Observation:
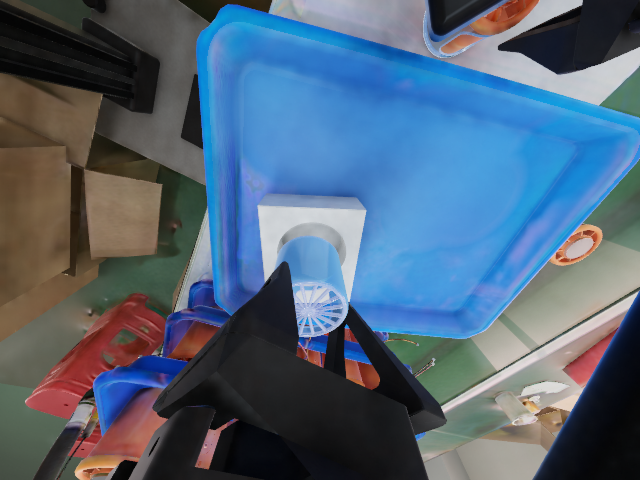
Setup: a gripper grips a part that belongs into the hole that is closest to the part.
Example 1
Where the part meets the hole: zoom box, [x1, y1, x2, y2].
[230, 200, 370, 340]
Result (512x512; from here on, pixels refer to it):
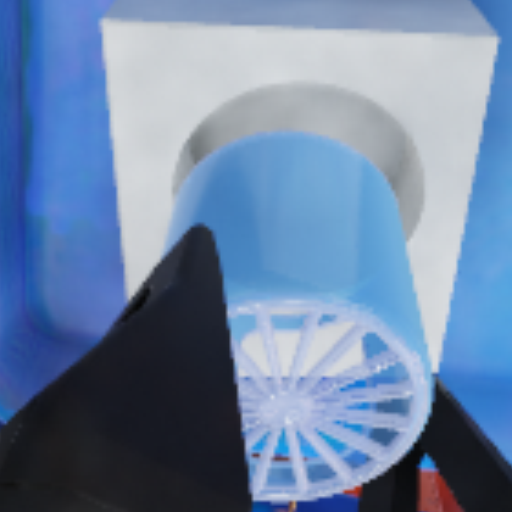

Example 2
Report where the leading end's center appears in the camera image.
(286, 231)

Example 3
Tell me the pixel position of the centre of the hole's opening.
(300, 198)

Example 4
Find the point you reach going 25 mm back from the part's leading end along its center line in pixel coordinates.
(285, 299)

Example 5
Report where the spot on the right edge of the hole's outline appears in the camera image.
(425, 195)

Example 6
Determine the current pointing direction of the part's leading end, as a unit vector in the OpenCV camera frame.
[-0.04, -0.48, 0.88]

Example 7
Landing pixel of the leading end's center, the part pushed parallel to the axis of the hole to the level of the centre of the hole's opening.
(286, 226)

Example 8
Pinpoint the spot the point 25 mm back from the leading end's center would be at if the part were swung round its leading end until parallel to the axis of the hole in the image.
(286, 298)

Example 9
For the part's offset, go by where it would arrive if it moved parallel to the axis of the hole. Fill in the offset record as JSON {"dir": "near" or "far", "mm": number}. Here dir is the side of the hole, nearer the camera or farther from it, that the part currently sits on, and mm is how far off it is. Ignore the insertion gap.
{"dir": "far", "mm": 8.3}

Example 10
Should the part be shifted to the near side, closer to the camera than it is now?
Yes

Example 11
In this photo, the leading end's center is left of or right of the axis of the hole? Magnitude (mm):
3.4 mm left

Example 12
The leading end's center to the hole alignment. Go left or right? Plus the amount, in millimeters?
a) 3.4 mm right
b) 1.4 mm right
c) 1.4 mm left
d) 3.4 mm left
a
